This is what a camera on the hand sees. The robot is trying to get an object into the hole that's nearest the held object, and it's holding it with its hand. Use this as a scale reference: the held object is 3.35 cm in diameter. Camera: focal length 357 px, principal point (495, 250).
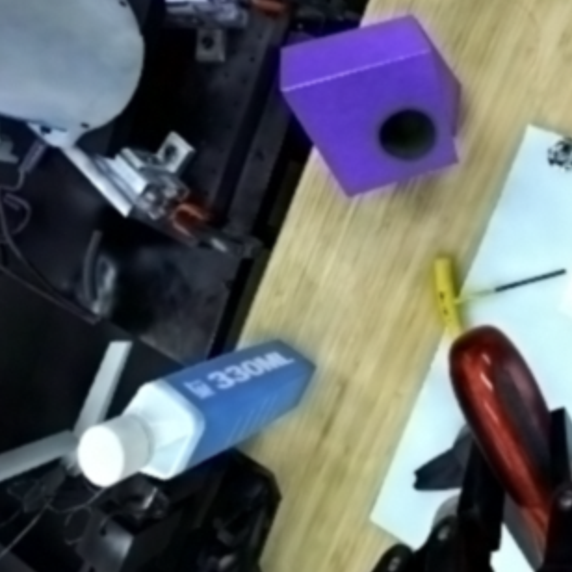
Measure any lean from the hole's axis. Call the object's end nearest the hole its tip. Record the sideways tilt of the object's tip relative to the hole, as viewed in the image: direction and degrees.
Left, 6°
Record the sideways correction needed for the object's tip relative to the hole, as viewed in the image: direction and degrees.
Right, 6°
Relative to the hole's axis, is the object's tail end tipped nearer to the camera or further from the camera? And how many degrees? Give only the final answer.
39° further
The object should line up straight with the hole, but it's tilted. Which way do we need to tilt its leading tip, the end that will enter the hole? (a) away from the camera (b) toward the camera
a
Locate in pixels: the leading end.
(469, 331)
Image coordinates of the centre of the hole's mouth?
(408, 136)
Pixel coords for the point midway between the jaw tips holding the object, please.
(526, 436)
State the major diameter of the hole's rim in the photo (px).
56
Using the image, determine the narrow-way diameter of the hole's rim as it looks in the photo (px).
49
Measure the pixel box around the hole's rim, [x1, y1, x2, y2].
[379, 109, 435, 159]
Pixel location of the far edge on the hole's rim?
(416, 158)
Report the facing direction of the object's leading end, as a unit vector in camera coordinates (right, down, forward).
[-0.42, -0.91, -0.08]
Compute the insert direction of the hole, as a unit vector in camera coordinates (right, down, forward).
[-0.34, -0.75, 0.57]
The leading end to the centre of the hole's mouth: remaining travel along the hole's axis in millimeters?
142.2 mm
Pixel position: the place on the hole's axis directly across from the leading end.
(475, 329)
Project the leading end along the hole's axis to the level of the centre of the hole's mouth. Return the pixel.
(404, 137)
